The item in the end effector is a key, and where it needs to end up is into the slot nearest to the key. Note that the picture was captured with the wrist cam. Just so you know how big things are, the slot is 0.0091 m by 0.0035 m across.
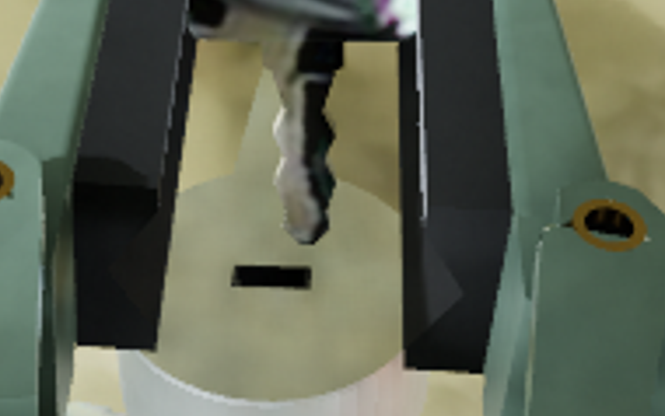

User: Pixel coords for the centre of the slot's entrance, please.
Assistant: (271, 276)

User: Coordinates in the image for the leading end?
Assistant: (307, 239)

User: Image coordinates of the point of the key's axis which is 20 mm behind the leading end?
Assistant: (304, 124)

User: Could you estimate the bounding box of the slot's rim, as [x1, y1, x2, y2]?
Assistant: [236, 266, 306, 287]

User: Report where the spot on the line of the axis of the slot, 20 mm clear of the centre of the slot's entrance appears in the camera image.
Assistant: (268, 165)

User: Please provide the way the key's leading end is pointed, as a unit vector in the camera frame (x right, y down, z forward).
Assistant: [0.03, 0.78, 0.62]

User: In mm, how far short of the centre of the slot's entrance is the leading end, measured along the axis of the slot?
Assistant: 9 mm

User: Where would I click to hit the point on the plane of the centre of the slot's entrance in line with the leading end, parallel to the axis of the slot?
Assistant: (307, 290)

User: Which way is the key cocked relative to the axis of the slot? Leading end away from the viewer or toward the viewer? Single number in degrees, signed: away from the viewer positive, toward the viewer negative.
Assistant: 1.8

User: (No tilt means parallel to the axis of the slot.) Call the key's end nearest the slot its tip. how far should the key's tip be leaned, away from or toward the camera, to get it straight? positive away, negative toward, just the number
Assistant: -1.8°

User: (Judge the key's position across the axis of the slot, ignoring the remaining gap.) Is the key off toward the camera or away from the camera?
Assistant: toward the camera

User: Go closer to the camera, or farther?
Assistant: Farther.

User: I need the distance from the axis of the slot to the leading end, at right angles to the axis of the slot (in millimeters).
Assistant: 5
